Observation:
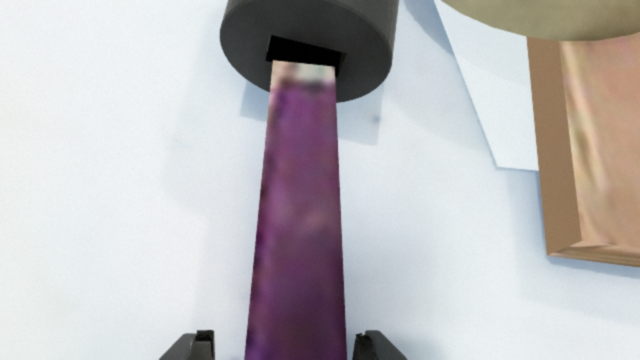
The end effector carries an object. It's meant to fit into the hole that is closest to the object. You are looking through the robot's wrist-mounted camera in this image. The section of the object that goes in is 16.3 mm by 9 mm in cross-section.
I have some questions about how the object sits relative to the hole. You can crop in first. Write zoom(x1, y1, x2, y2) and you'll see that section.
zoom(90, 0, 420, 330)
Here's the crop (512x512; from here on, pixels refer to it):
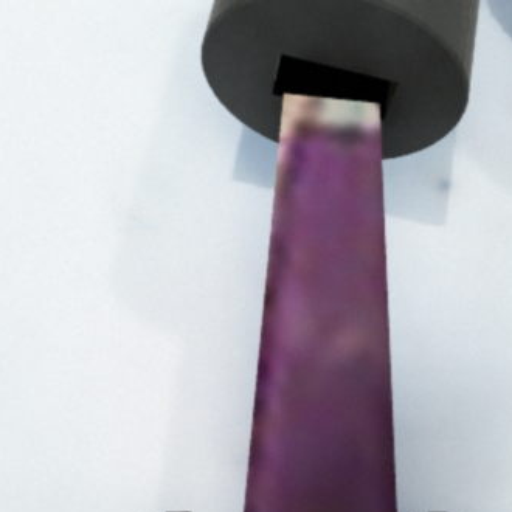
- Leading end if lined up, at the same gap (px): [331, 101]
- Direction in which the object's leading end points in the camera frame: [0.01, -0.91, 0.41]

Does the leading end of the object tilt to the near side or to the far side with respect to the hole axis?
Far side

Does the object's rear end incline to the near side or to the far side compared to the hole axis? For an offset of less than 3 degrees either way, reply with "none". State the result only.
none

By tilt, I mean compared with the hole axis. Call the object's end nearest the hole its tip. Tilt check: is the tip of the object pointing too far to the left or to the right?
left

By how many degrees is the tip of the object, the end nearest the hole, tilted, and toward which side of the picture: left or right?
8° to the left
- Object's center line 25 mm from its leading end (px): [325, 268]
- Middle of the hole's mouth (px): [333, 88]

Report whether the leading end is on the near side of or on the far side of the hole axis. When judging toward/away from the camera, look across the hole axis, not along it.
Far side

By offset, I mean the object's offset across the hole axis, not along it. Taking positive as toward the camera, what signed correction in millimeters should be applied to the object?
+3.2 mm
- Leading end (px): [330, 114]

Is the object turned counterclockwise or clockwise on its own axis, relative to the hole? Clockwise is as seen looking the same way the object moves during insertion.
Counterclockwise

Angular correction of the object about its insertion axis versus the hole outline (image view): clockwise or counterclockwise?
clockwise
